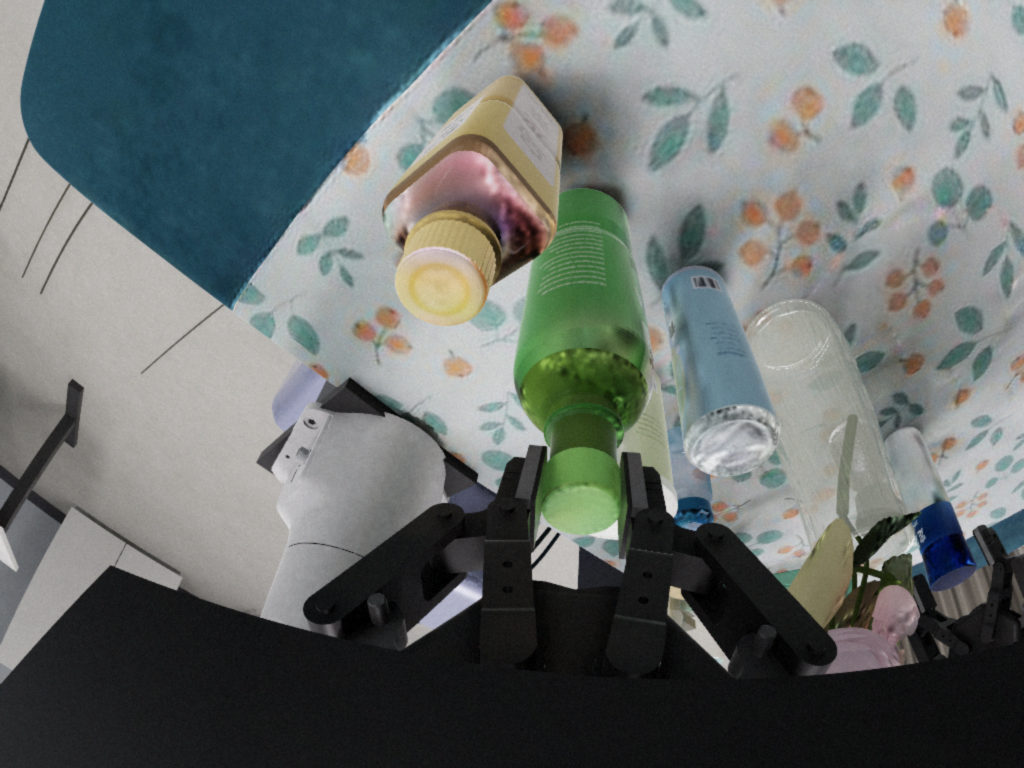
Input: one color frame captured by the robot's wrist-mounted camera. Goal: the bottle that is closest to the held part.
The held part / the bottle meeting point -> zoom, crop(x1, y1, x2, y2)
crop(530, 410, 680, 560)
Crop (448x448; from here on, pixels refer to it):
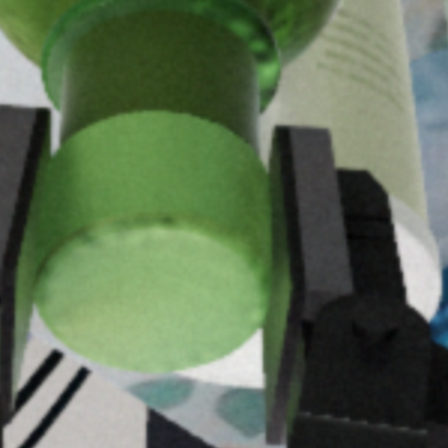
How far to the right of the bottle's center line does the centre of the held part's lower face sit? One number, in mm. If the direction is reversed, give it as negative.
-0.4
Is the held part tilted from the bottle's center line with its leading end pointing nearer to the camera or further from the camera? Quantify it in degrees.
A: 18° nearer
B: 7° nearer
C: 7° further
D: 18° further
C
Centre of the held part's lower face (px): (155, 195)
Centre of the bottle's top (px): (158, 177)
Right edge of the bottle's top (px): (261, 178)
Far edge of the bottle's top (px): (157, 237)
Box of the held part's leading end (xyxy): [40, 110, 271, 273]
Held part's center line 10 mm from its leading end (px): (154, 253)
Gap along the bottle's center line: 2.6 mm
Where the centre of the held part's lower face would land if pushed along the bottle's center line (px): (156, 179)
